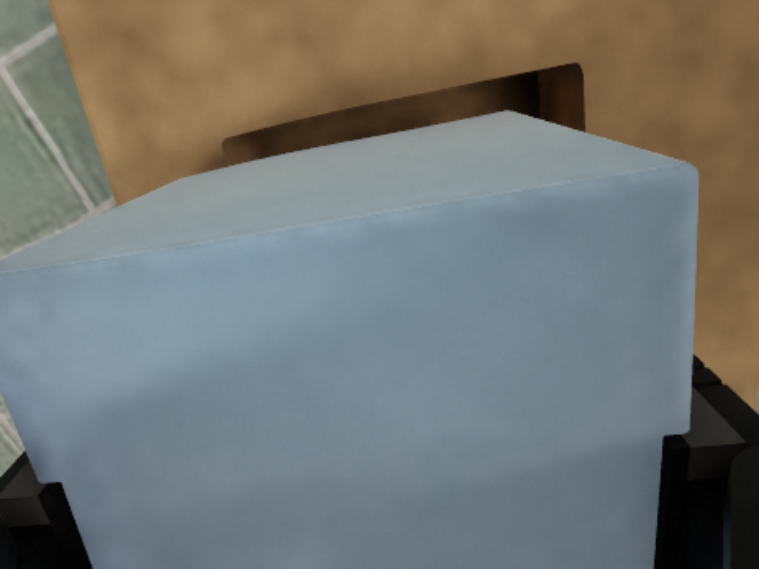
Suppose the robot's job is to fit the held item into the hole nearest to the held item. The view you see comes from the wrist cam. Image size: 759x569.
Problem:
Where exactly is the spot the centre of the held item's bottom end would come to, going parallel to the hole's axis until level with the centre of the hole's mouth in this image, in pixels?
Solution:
(368, 297)

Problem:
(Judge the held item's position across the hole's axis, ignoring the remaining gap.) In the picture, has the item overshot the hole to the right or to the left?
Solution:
It has overshot to the left.

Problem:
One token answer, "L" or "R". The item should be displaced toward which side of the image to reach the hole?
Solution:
R

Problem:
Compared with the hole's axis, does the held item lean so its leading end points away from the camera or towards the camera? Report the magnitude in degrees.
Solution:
away, 1 deg

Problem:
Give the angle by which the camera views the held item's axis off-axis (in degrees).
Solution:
21 deg

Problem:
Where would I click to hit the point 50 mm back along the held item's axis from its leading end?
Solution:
(359, 435)

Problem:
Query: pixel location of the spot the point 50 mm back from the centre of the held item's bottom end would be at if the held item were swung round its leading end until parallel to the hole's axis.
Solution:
(356, 441)

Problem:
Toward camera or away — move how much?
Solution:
5 mm toward the camera.

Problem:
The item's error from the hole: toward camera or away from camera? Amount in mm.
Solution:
Away from camera, 5 mm.

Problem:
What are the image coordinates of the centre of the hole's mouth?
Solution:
(419, 276)
